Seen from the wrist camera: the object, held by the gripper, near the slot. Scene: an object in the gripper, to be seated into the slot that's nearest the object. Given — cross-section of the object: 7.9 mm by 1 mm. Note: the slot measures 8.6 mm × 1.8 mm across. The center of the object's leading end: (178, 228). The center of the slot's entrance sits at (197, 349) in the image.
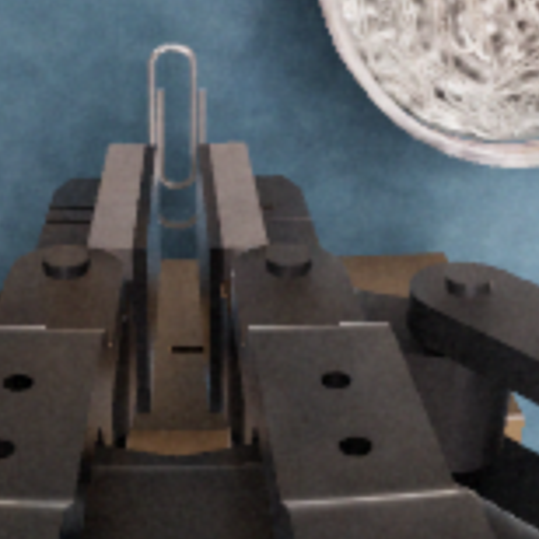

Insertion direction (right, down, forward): [0.01, 0.96, 0.28]
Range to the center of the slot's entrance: 17.2 cm
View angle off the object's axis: 61°

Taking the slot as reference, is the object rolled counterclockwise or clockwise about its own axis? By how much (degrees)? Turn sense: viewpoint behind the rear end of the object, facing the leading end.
Unclear from this view: probably between 22° clockwise and 9° counterclockwise. I'd look again from closer, or from another side.

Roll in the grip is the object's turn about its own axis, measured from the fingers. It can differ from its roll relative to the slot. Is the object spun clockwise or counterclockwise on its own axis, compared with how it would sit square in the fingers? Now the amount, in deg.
Can't tell exactly from this view: somewhere between 21° clockwise and 9° counterclockwise. I'd look again from closer, or from another side.

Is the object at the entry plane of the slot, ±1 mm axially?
No

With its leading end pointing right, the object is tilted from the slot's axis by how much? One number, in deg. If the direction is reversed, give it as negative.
0

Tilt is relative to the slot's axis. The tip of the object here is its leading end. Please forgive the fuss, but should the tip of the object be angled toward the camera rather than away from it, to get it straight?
Yes

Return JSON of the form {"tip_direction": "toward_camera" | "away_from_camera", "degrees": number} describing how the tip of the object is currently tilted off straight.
{"tip_direction": "away_from_camera", "degrees": 4}
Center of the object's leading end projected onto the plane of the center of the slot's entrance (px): (180, 348)
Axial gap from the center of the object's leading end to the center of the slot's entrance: 20 mm
